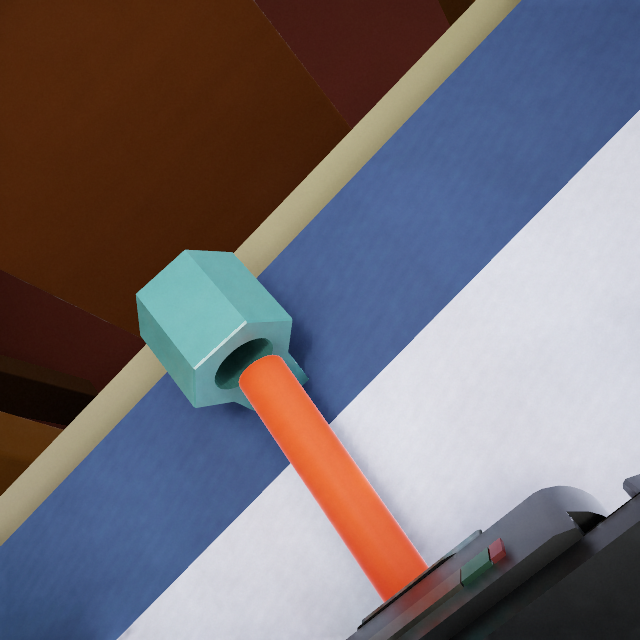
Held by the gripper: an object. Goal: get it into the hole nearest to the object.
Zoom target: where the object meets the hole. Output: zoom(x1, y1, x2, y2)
zoom(130, 300, 370, 540)
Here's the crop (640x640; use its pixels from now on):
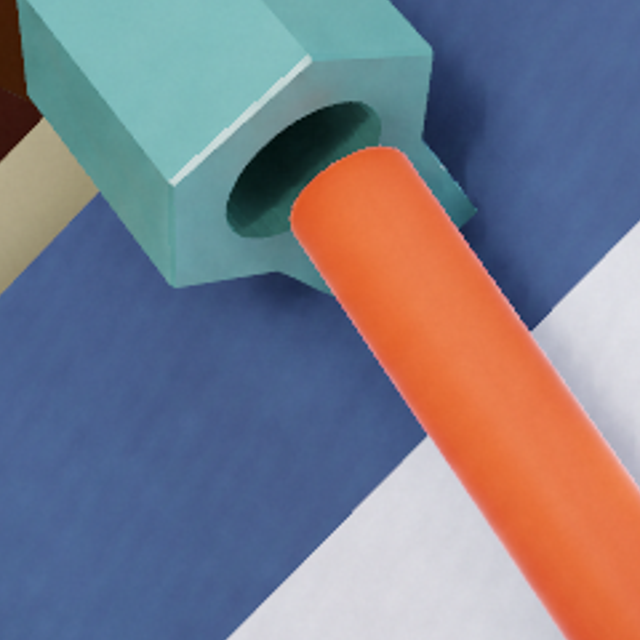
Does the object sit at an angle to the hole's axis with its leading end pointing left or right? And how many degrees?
5° right
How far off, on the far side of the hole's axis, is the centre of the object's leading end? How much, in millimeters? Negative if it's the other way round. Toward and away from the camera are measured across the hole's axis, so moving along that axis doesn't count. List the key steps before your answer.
Leading end at (344, 186), hole at (304, 171)
Gap along the axis ≈ 1.8 mm
Pushed straight in, it lands at (332, 172)
Its miss has a component of 19.1 px farther from the camera
Scale that way ≈ 5.11 px/mm
Offset = 19.1 / 5.11 = 3.7 mm
Answer: 3.7
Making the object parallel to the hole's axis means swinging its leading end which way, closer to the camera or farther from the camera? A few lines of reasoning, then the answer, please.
Leading end at (344, 186)
30 mm back along its center line: (522, 446)
If it were straight, that would be at (541, 424)
The difference has a component of 5.4 px farther from the camera
At about 3.73 px/mm, that's 5.4 / 3.73 = 1.4 mm
Its rear end leans asin(1.4 / 30) = 3° that way, so its leading end points closer to the camera
Answer: Farther
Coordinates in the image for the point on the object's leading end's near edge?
(325, 163)
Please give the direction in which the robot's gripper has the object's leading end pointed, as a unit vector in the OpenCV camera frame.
[-0.55, -0.72, 0.42]
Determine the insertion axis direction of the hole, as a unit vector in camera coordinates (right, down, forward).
[-0.60, -0.65, 0.46]
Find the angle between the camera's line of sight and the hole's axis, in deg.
62
